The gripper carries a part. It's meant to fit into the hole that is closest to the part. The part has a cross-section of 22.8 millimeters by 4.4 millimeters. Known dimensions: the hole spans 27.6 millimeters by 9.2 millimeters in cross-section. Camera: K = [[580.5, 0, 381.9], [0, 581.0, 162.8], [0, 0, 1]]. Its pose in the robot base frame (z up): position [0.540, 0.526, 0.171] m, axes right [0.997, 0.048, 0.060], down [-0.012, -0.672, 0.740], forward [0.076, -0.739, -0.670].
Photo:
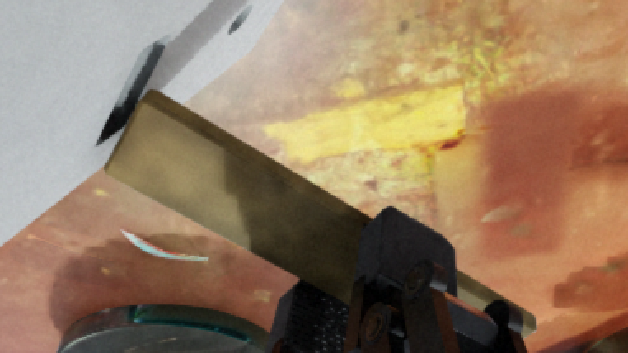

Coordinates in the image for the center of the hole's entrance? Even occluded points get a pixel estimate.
(131, 92)
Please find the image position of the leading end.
(124, 130)
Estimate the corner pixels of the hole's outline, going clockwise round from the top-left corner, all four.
(141, 49), (174, 30), (124, 126), (93, 149)
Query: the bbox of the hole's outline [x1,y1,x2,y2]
[93, 30, 174, 149]
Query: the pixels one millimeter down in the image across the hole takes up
5.6
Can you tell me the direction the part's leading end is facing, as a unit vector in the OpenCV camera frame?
[-0.81, -0.51, -0.30]
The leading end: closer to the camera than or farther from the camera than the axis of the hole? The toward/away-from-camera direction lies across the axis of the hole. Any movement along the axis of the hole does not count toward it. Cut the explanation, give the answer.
farther
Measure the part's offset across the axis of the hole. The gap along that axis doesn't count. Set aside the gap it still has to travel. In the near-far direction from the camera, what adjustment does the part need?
Move it nearer the camera.
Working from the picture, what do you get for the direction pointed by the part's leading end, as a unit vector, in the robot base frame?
[-0.82, 0.52, -0.23]
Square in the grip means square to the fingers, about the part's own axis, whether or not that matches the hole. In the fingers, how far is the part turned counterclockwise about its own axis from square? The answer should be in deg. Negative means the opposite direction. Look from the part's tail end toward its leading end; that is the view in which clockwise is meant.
-2
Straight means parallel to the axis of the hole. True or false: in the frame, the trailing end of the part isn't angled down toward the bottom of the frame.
True
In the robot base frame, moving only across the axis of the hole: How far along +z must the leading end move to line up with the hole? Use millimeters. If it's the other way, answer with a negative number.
-1.8
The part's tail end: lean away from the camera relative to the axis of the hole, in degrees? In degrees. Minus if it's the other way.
+8
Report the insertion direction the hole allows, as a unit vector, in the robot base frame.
[-0.77, 0.49, -0.42]
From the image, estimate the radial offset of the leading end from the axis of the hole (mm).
7.4
